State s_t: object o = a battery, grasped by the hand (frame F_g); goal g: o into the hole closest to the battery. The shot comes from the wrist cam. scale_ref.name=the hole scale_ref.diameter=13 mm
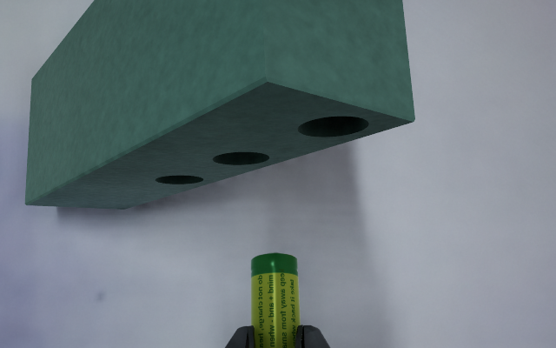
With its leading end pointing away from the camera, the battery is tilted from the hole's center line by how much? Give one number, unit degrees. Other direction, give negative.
14
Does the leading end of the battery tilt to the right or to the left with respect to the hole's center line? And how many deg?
2° right
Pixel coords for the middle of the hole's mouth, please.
x=241, y=158
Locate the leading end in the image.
x=273, y=253
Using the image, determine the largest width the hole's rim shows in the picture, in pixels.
57
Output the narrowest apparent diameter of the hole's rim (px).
13
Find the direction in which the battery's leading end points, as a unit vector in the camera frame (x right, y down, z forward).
[-0.03, -0.91, 0.42]
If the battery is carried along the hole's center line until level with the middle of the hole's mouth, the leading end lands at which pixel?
x=269, y=157
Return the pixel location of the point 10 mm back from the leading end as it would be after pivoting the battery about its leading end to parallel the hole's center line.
x=276, y=300
